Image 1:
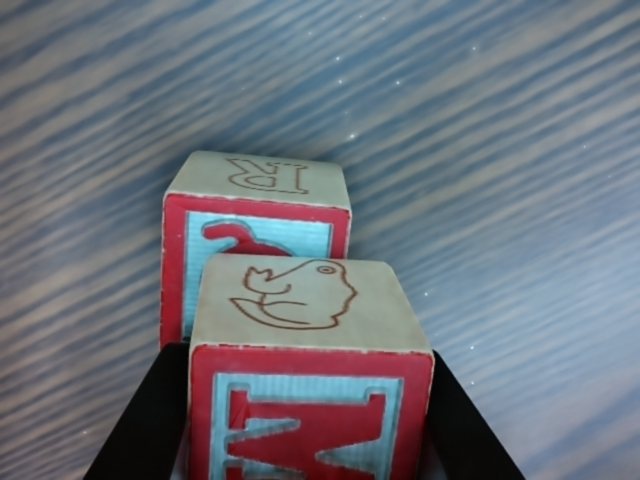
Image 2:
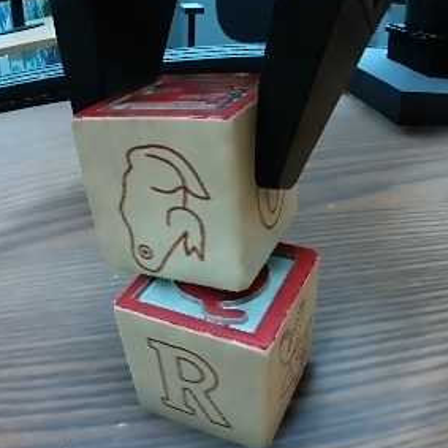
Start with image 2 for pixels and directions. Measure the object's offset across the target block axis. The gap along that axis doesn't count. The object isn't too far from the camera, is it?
Yes, it is.

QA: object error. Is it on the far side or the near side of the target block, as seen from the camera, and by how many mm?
Far side, 11 mm

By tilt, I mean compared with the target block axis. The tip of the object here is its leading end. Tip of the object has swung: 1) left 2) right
2

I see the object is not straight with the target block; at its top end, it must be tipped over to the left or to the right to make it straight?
It must be tipped to the right.

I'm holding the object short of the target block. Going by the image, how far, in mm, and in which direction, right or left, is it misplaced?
3 mm, left

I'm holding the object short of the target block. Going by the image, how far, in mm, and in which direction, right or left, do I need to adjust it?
3 mm, right

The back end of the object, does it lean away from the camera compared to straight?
Yes

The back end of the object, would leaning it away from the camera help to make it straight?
No
